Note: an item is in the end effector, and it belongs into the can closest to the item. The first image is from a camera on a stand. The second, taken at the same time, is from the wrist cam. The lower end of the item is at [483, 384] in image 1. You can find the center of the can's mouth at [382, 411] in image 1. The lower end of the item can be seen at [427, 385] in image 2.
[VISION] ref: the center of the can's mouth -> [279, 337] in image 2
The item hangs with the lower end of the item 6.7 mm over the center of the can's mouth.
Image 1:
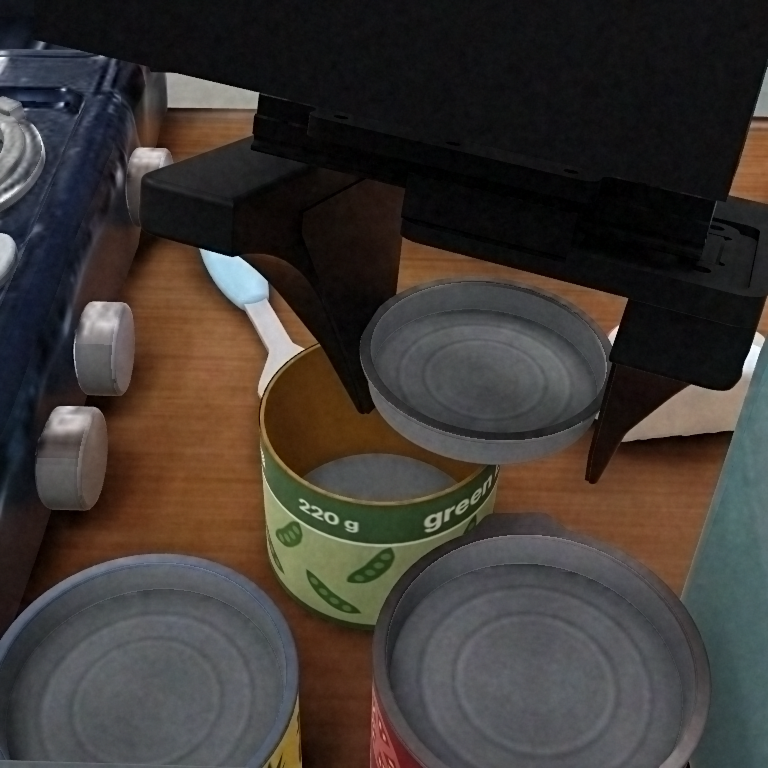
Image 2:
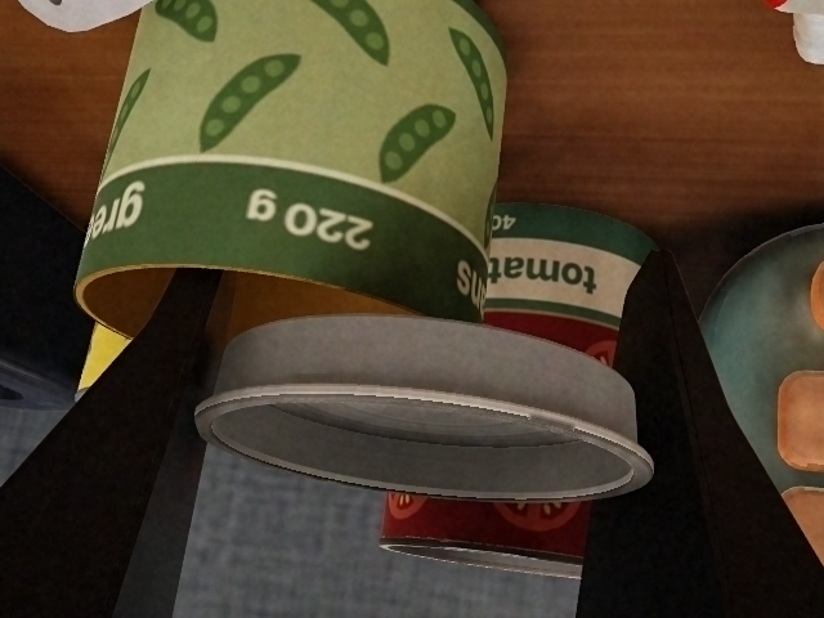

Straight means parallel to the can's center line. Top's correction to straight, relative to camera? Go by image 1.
3° toward the camera.
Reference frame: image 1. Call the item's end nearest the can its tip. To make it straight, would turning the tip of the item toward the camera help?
No
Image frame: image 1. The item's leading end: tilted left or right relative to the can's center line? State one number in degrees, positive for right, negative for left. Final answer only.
-1
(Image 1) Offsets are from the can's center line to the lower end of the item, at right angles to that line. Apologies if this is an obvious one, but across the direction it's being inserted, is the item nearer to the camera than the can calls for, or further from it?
further
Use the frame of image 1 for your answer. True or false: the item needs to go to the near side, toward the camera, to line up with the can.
True
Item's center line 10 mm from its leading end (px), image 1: [487, 353]
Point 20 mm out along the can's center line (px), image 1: [383, 353]
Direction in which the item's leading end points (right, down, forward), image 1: [-0.05, 0.76, 0.65]
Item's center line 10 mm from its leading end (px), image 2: [419, 453]
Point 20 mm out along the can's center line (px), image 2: [256, 464]
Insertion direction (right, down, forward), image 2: [0.13, -0.94, 0.30]
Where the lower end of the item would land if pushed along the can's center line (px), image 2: [433, 341]
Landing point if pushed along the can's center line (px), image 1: [481, 402]
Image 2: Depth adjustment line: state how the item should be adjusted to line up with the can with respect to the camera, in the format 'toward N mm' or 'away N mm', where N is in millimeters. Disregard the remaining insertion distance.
away 11.5 mm
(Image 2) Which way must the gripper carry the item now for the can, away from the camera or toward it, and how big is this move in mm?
Away from the camera, 11.5 mm.
